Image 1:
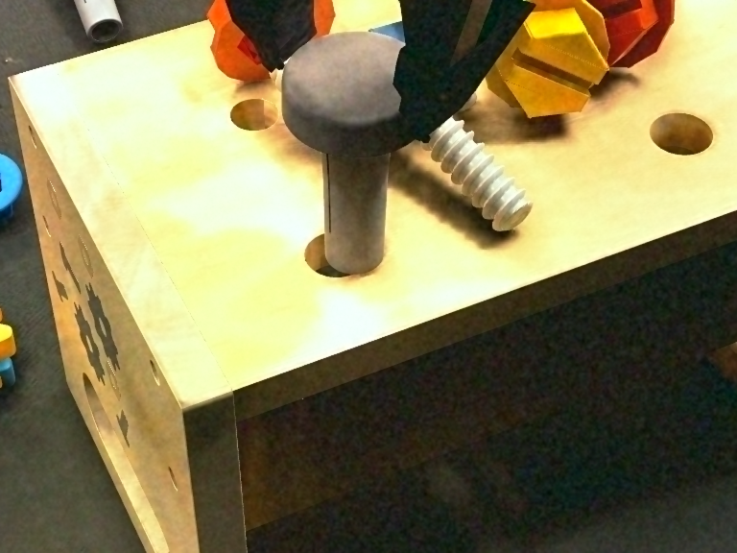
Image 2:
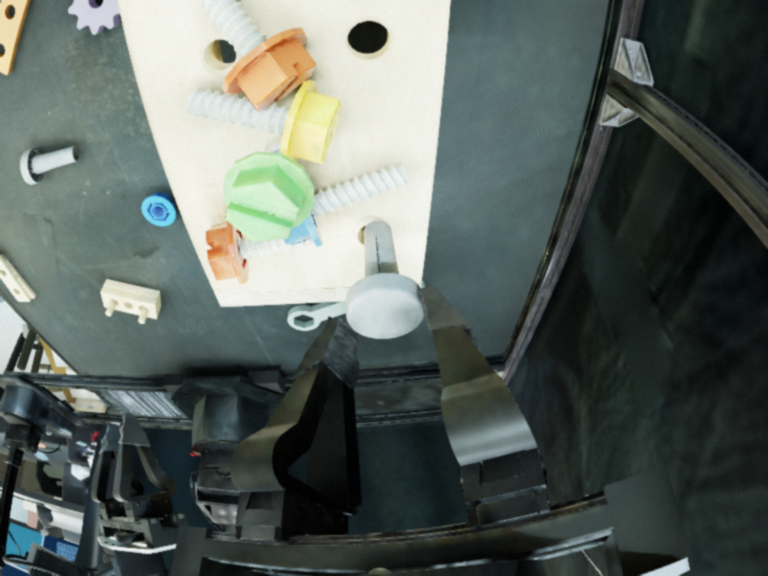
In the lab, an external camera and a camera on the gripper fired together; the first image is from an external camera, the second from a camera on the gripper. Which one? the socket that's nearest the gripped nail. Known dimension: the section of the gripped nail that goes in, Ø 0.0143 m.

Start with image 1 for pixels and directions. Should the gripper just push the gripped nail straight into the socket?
Not yet. Move the gripped nail 4 mm left and 1 mm to the far side. Then guide it straight in.
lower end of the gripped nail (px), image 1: [354, 254]
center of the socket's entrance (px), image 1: [336, 253]
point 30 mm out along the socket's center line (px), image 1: [335, 161]
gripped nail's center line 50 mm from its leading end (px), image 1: [356, 91]
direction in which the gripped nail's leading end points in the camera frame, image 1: [-0.01, 0.70, 0.72]
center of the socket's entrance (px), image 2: [372, 235]
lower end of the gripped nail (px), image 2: [377, 231]
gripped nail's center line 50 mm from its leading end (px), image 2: [385, 308]
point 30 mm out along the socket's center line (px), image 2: [376, 278]
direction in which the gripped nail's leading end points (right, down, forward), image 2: [-0.07, -0.74, 0.67]
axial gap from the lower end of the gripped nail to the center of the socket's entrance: 1 mm
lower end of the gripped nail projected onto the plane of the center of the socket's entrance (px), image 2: [377, 230]
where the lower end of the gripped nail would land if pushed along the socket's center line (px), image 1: [354, 256]
